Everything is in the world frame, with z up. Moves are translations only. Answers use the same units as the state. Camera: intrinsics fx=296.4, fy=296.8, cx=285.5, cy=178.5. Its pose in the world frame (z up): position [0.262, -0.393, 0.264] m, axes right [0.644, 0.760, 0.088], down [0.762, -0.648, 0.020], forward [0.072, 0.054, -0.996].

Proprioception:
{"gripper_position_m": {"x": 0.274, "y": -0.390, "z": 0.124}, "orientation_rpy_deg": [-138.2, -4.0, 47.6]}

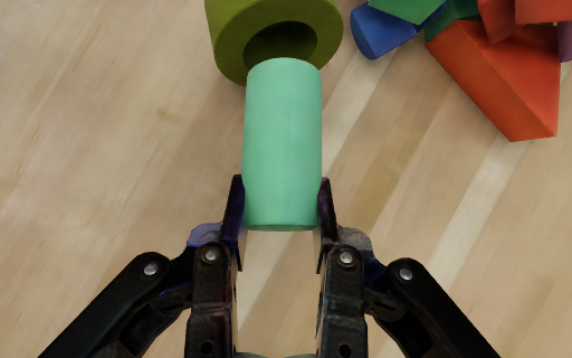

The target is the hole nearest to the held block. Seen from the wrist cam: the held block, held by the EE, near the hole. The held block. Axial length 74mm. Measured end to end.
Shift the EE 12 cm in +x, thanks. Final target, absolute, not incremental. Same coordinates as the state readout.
{"x": 0.394, "y": -0.390, "z": 0.124}

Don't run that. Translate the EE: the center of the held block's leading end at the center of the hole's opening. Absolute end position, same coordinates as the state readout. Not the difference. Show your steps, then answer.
Now at {"x": 0.274, "y": -0.390, "z": 0.124}
Move by {"x": -0.014, "y": 0.010, "z": -0.008}
x: 0.274 - 0.014 = 0.260
y: -0.390 + 0.010 = -0.380
z: 0.124 - 0.008 = 0.116
Answer: {"x": 0.260, "y": -0.380, "z": 0.116}
